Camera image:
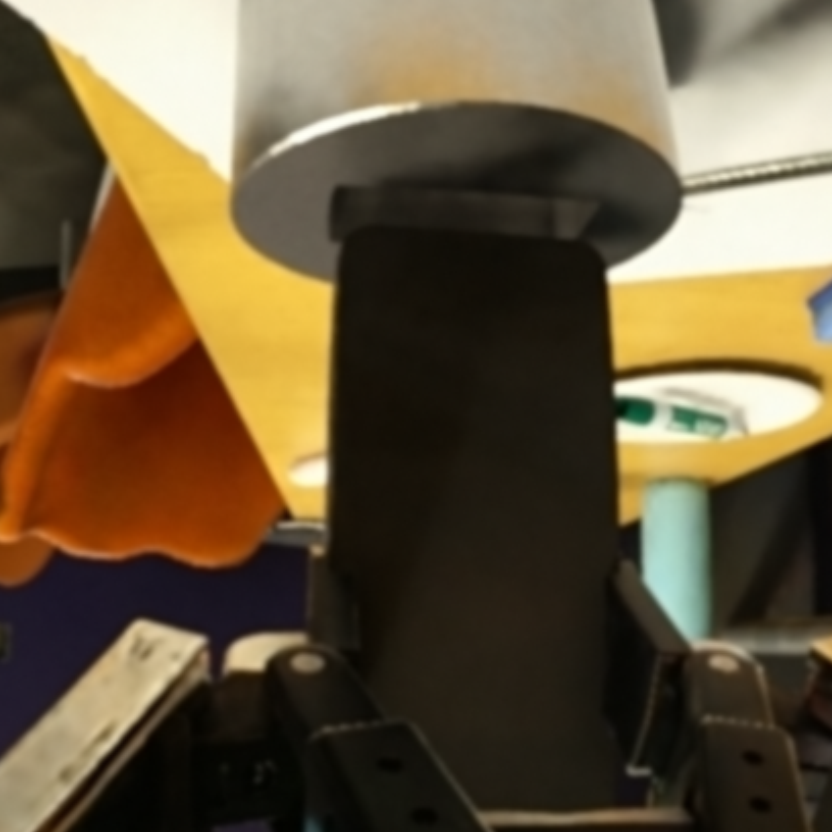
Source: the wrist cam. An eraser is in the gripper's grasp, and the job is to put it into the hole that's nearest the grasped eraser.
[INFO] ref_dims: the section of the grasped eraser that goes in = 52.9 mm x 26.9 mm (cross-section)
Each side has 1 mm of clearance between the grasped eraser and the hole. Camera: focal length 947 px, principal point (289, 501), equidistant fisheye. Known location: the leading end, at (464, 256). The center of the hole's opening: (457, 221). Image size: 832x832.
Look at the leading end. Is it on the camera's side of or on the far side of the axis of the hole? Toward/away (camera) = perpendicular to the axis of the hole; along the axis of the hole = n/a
Camera's side
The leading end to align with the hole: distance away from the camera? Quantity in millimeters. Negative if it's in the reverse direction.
6.2
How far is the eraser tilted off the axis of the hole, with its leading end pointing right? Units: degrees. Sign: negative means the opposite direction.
1
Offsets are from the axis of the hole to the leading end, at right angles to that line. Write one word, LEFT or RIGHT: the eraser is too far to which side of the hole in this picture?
RIGHT
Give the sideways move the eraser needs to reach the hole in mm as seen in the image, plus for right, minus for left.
-1.1 mm
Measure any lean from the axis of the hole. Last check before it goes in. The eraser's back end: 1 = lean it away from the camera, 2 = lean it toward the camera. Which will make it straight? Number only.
1
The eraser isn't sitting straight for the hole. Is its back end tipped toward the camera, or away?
Toward
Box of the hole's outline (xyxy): [322, 184, 603, 255]
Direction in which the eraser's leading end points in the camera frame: [0.04, -0.98, 0.17]
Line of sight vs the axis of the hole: 65°
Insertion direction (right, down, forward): [0.01, -0.99, 0.14]
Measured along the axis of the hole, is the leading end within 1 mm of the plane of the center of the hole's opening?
No
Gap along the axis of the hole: 10.6 mm
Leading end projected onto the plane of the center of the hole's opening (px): (462, 209)
